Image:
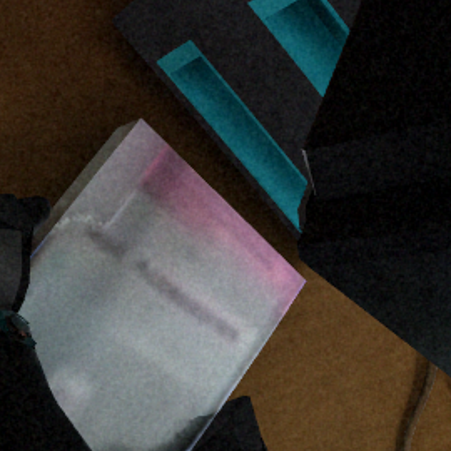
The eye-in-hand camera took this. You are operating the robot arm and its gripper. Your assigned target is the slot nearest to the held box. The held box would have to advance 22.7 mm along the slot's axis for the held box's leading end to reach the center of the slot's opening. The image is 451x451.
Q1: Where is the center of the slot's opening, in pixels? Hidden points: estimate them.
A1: [258, 153]

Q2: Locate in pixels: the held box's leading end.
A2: [213, 205]

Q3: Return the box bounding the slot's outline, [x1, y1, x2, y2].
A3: [169, 55, 345, 237]

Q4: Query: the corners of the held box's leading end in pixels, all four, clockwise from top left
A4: [117, 127], [141, 118], [306, 280], [272, 277]

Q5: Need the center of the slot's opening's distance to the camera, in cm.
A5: 21.2 cm

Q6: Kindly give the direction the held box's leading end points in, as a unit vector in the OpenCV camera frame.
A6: [0.59, -0.73, 0.35]

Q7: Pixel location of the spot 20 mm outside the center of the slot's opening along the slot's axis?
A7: [221, 197]

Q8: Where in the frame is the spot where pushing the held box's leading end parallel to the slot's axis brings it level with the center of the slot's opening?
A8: [256, 155]

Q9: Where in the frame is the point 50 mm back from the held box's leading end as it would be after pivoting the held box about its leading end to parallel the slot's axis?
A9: [104, 331]

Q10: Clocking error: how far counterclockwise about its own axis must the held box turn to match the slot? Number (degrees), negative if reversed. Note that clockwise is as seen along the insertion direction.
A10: +1

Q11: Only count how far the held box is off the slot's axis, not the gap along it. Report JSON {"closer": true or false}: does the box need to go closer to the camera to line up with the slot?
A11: {"closer": true}

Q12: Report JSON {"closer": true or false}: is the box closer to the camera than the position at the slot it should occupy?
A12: {"closer": false}

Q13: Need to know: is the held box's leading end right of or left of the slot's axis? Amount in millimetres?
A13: Left, 0.2 mm

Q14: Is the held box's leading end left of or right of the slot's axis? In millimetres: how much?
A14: Left, 0.2 mm

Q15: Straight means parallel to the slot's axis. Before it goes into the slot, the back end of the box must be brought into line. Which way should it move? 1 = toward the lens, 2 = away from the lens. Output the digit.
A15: 1

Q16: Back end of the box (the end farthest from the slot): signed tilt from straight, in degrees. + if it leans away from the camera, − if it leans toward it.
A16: 6°

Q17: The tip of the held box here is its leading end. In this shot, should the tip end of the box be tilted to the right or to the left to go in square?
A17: It should be tilted to the right.
